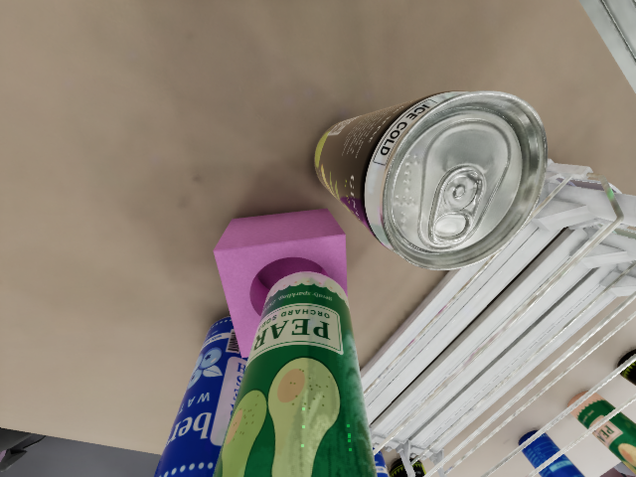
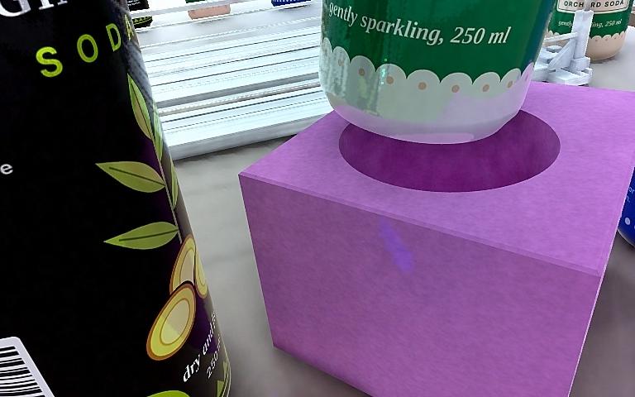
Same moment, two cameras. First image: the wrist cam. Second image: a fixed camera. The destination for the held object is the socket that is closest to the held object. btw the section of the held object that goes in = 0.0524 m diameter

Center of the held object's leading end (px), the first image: [307, 300]
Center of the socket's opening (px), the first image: [292, 293]
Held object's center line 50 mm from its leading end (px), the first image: [303, 371]
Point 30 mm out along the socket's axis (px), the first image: [294, 325]
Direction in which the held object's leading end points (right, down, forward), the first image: [0.00, -0.43, 0.90]
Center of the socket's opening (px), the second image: [443, 136]
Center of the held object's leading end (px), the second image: [414, 104]
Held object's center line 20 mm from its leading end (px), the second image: [428, 27]
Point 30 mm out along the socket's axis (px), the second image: [449, 17]
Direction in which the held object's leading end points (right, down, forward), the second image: [-0.06, 0.82, 0.57]
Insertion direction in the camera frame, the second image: [0.09, 0.84, 0.53]
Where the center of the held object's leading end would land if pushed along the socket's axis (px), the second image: [414, 127]
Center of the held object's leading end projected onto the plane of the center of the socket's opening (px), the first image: [306, 294]
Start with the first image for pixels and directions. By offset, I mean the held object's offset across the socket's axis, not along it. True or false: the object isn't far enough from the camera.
False
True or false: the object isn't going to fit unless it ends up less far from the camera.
True
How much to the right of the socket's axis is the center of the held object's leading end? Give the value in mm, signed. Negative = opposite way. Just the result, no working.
+9.5
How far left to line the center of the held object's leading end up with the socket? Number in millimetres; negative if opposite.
+9.5
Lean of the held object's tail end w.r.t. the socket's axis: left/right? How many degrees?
Left, 9°
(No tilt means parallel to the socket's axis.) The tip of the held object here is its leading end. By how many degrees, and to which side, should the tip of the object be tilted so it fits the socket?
9° to the left
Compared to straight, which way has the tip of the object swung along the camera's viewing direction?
Toward the camera
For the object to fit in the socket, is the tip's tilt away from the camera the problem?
No
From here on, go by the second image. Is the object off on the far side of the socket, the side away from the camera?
Yes
